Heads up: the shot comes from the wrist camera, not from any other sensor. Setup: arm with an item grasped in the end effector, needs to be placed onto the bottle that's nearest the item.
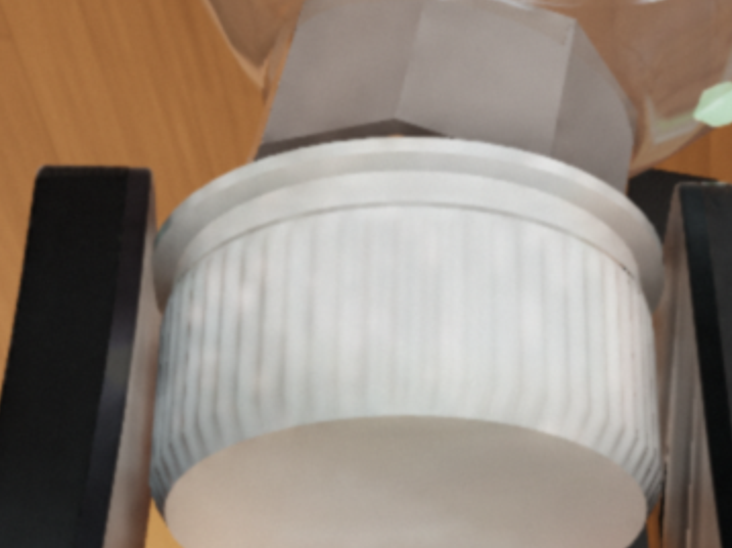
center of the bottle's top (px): (417, 243)
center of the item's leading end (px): (408, 271)
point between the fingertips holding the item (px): (407, 268)
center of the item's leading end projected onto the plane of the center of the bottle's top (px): (421, 216)
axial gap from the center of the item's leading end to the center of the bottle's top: 4 mm
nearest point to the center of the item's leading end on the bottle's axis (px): (405, 297)
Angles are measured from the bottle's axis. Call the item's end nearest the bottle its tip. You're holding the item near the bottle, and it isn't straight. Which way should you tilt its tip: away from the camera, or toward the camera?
away
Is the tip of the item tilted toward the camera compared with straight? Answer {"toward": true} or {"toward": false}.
{"toward": true}
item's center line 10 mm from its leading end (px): (407, 425)
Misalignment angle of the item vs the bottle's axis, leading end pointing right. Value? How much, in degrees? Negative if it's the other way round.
-11
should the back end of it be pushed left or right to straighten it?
left
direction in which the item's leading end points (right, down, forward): [-0.02, -0.80, 0.59]
